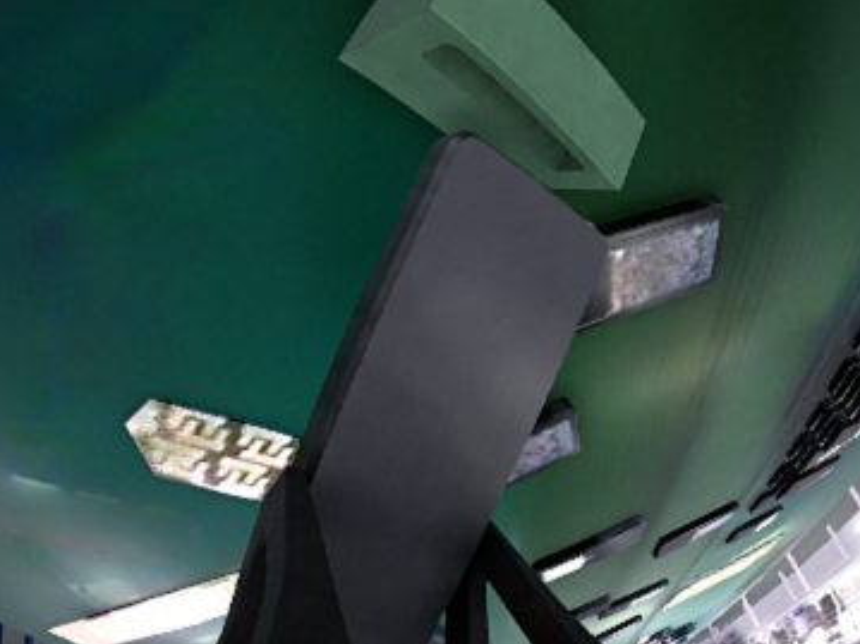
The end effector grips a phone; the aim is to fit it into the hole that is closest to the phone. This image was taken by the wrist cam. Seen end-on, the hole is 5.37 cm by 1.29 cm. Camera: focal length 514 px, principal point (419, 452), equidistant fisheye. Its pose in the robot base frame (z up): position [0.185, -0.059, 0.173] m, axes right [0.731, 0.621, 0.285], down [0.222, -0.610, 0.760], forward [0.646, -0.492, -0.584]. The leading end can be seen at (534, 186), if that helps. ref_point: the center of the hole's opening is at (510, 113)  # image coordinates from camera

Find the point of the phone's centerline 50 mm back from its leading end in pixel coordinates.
(453, 372)
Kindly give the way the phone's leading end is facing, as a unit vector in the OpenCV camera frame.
[0.40, -0.90, -0.16]
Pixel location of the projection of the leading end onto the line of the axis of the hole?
(484, 167)
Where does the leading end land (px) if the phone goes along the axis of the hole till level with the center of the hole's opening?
(558, 131)
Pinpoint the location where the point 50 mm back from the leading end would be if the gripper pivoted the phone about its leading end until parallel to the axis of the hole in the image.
(454, 372)
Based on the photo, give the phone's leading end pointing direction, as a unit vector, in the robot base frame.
[-0.01, 0.88, -0.48]
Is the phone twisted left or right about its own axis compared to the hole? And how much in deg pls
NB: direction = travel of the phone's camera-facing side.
Left, 8 degrees
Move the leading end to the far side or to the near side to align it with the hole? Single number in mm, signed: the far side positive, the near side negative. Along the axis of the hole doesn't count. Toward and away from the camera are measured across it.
1.4
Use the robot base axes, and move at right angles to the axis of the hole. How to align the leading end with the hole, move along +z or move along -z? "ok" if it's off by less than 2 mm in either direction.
-z
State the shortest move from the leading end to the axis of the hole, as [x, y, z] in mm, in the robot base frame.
[-9.4, -4.5, -7.8]
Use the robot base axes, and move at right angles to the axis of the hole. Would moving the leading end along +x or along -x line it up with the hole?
-x
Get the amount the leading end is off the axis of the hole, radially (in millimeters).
13.0 mm
